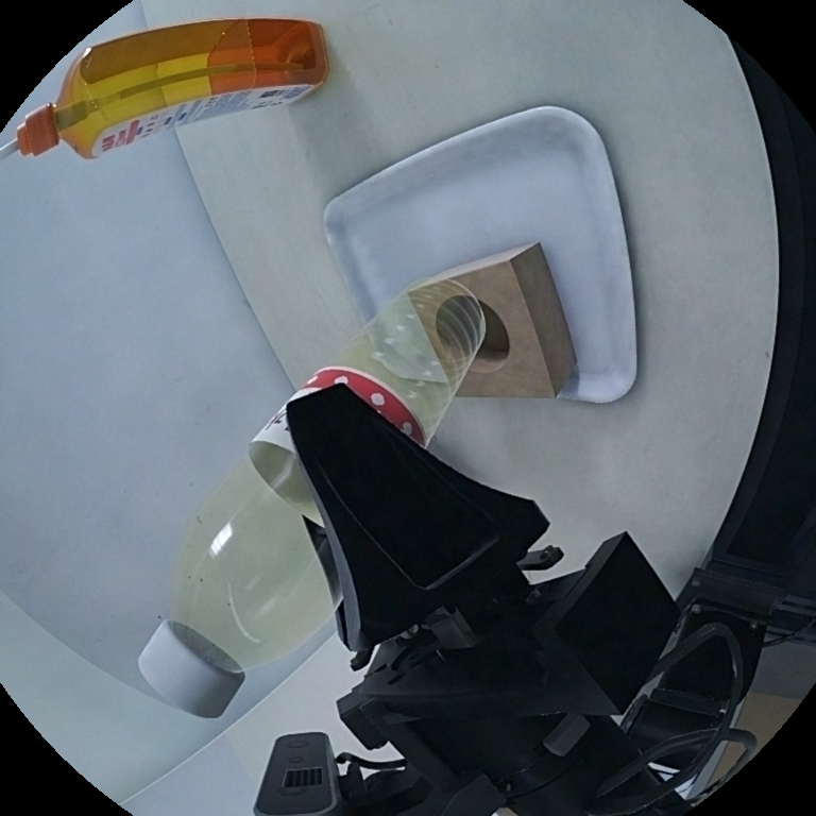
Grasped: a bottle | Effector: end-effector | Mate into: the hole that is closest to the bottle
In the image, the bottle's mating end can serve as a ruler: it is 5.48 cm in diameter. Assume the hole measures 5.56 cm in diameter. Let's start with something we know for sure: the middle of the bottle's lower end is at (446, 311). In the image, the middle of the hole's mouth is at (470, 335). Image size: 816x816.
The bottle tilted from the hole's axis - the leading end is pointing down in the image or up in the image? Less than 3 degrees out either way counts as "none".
up
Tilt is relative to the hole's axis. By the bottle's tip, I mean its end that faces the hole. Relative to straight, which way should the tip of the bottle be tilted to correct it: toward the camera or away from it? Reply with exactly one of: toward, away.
toward
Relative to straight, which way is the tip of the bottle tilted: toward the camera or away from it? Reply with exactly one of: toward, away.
away
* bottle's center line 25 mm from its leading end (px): (431, 332)
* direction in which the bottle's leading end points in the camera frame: [0.42, -0.65, 0.63]
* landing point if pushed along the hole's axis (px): (455, 305)
